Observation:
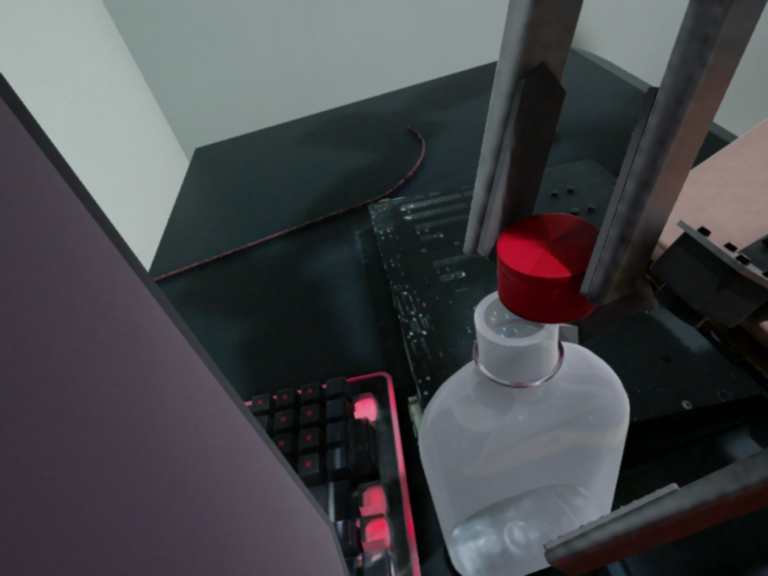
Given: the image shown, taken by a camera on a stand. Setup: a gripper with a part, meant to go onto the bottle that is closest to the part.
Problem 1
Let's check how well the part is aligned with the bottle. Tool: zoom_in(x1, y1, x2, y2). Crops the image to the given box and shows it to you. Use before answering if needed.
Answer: zoom_in(440, 220, 670, 450)
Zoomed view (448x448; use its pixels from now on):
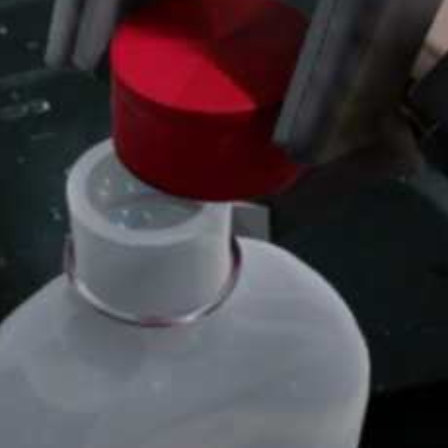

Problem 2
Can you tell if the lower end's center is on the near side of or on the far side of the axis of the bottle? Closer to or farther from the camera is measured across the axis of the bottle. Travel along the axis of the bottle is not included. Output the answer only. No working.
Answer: far side

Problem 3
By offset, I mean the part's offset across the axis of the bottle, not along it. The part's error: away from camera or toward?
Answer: Away from the camera.

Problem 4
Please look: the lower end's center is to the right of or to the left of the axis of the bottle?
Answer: right

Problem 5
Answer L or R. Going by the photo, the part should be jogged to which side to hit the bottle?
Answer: L

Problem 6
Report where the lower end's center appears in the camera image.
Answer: [211, 131]

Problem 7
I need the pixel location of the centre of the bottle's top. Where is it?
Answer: [146, 185]

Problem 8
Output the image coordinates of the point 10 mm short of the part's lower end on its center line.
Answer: [212, 83]

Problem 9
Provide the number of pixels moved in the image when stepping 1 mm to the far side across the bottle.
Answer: 4.6

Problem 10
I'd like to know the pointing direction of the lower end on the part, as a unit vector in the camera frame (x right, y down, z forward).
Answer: [0.21, 0.73, 0.66]

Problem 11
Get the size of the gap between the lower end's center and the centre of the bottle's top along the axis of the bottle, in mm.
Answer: 3.3 mm

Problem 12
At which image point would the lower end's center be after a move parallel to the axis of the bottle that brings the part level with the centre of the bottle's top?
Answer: [210, 146]
